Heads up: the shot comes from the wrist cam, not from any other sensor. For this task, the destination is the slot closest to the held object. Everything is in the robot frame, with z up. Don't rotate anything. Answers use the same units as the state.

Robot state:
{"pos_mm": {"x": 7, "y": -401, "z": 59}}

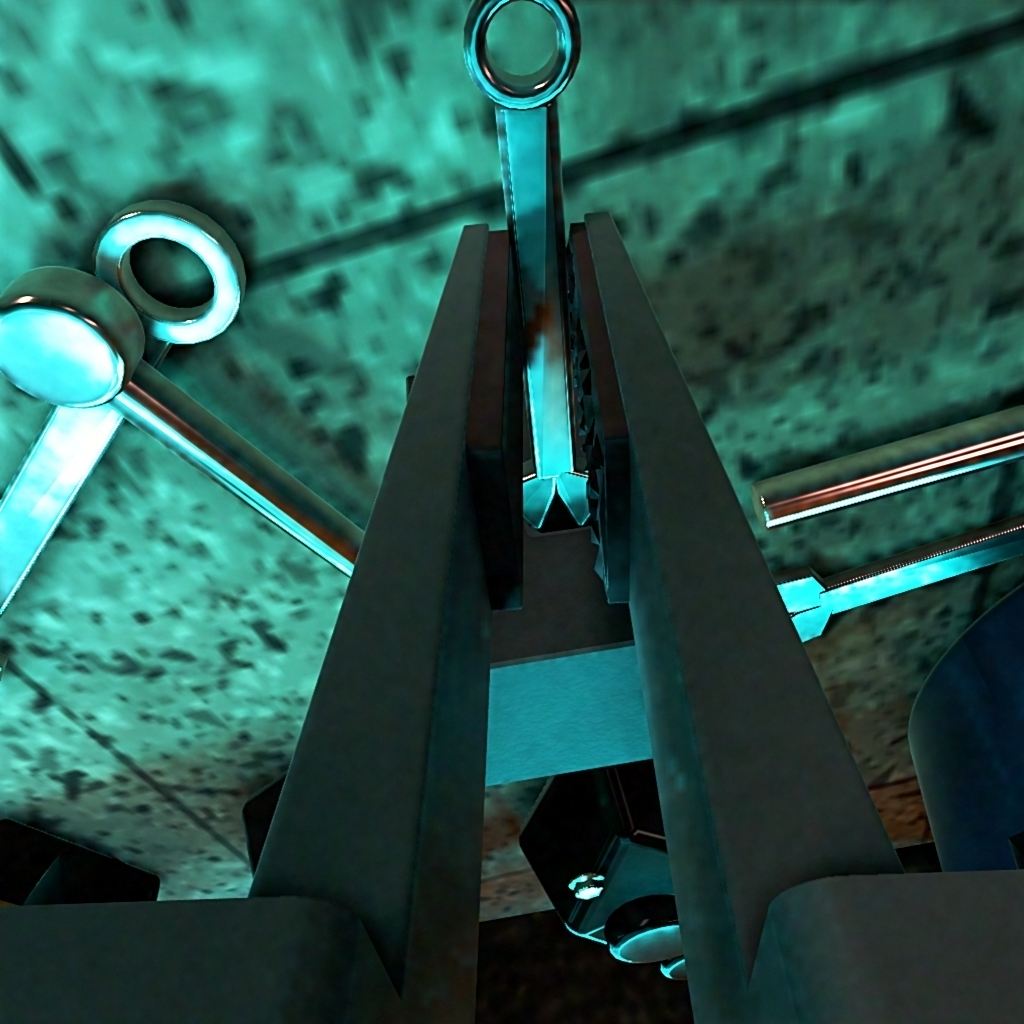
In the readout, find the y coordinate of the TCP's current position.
-401
